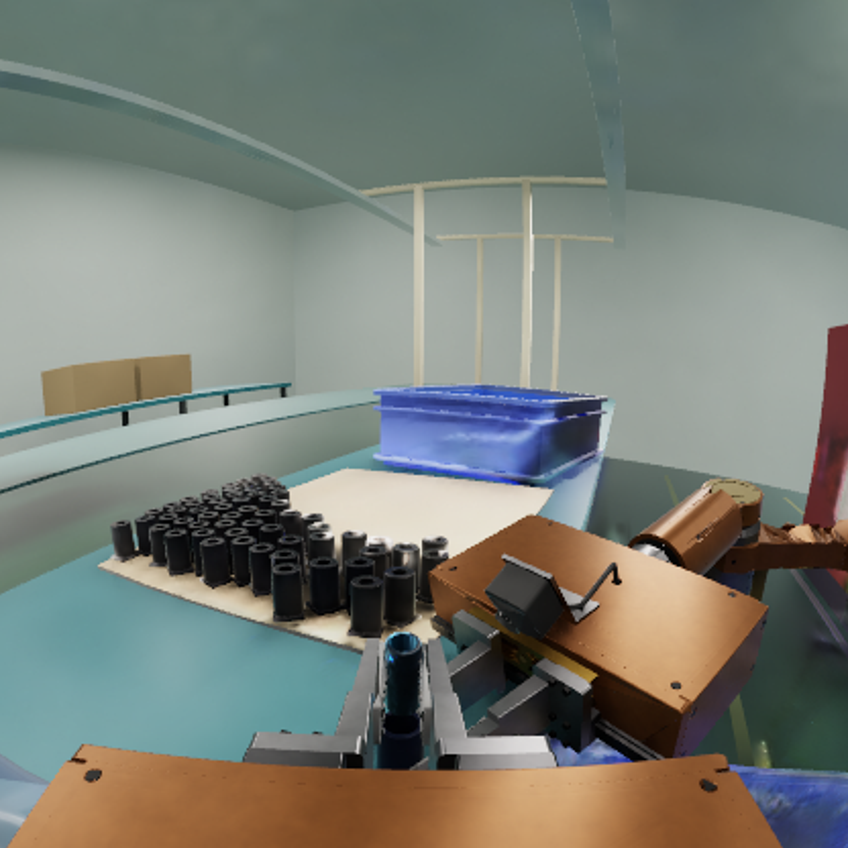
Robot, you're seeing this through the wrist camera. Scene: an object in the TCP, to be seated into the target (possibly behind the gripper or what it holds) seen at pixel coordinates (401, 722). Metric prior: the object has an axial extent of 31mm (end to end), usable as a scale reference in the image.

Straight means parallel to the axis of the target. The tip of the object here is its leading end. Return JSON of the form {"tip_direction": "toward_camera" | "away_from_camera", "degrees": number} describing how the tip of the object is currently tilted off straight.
{"tip_direction": "away_from_camera", "degrees": 11.1}
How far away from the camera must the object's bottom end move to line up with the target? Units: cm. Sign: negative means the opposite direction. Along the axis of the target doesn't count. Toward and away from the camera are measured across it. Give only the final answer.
-0.01
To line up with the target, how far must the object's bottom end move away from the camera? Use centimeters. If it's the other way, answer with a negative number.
-0.01
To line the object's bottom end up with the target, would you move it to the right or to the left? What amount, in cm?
0.05 cm left
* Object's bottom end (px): (402, 704)
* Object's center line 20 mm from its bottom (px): (403, 666)
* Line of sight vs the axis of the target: 51.4°
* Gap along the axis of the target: 0.88 cm
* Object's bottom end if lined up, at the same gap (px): (401, 704)
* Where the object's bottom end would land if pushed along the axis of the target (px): (402, 722)
